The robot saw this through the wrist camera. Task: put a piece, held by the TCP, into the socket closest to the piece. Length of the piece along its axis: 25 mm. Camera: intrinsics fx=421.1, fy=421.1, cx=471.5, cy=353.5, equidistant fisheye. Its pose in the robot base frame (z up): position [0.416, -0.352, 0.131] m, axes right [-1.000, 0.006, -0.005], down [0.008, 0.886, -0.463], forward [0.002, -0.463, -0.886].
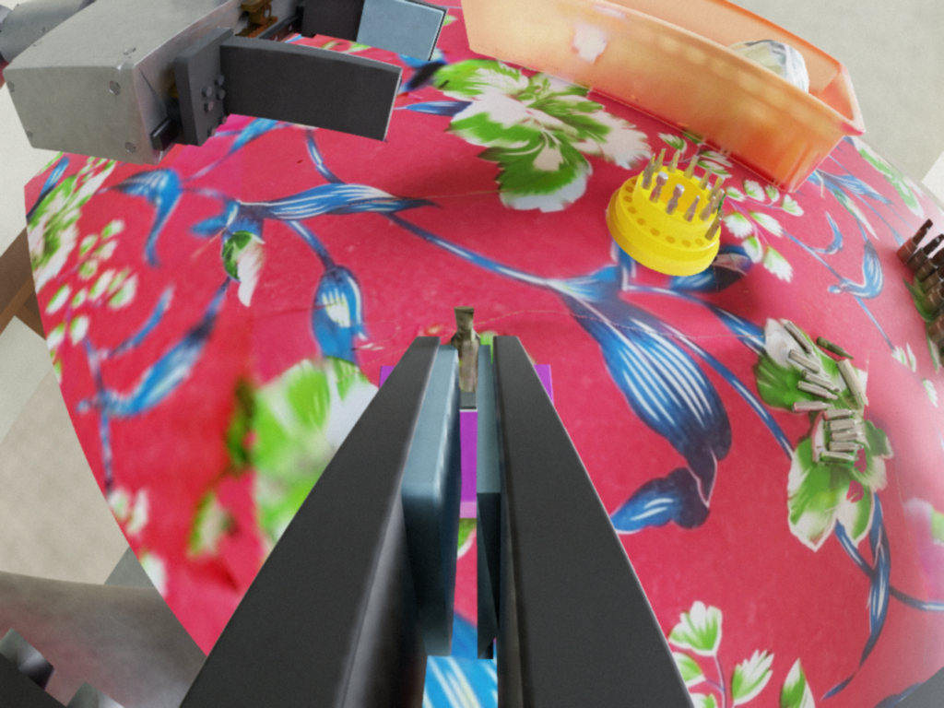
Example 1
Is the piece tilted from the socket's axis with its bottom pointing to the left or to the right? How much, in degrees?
1° right
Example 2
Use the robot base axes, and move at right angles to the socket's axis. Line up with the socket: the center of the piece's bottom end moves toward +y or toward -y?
-y
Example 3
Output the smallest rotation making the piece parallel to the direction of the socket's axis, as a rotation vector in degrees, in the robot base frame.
[-2, -1, 0]
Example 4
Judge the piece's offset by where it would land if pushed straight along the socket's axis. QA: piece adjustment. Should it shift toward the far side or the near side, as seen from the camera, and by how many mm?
Far side, 4 mm
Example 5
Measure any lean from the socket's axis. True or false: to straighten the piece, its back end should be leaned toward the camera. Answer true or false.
true
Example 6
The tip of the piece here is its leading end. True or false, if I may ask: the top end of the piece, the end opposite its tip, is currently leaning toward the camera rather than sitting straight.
False
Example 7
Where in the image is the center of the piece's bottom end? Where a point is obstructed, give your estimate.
[468, 383]
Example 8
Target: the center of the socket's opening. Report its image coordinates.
[467, 396]
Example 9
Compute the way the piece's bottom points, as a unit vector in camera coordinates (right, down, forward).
[0.02, 0.49, 0.87]
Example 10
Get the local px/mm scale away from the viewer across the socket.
4.0
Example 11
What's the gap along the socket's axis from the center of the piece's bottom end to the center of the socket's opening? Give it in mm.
17 mm
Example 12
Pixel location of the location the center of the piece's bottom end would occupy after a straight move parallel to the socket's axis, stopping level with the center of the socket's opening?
[469, 413]
